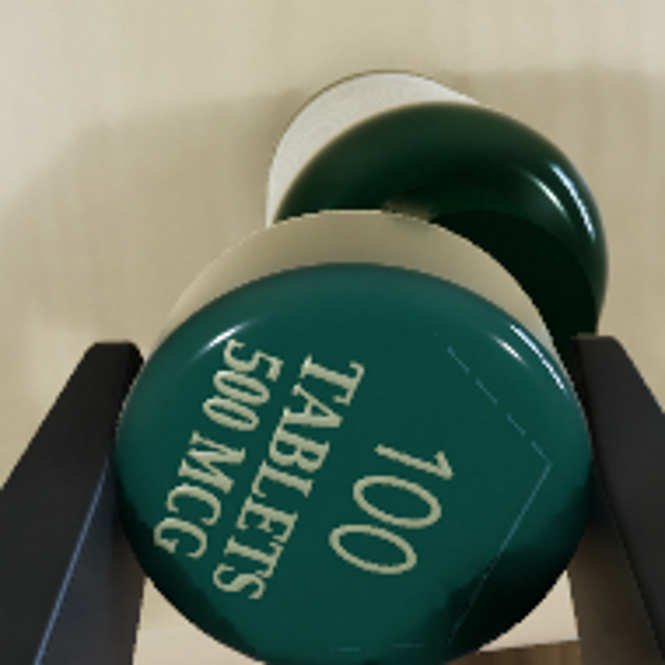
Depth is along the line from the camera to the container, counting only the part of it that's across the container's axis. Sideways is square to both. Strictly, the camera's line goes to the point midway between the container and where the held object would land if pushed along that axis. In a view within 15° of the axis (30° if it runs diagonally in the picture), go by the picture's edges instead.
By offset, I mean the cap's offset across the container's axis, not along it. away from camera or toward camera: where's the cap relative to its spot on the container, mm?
toward camera, 7 mm

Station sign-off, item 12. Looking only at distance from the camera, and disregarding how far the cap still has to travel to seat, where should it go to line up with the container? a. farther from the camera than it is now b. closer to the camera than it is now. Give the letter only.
a

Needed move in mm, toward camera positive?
-7 mm

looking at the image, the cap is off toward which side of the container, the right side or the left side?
the left side

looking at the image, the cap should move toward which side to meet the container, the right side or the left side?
the right side

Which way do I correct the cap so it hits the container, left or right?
right

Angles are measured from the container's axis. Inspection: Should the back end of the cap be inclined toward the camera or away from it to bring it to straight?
The back end should be inclined 3° toward the camera.

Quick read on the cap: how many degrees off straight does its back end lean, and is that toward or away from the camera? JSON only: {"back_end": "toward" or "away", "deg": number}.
{"back_end": "away", "deg": 3}

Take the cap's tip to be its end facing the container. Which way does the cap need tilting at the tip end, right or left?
Left

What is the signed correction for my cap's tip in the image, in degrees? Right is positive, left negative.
-7°
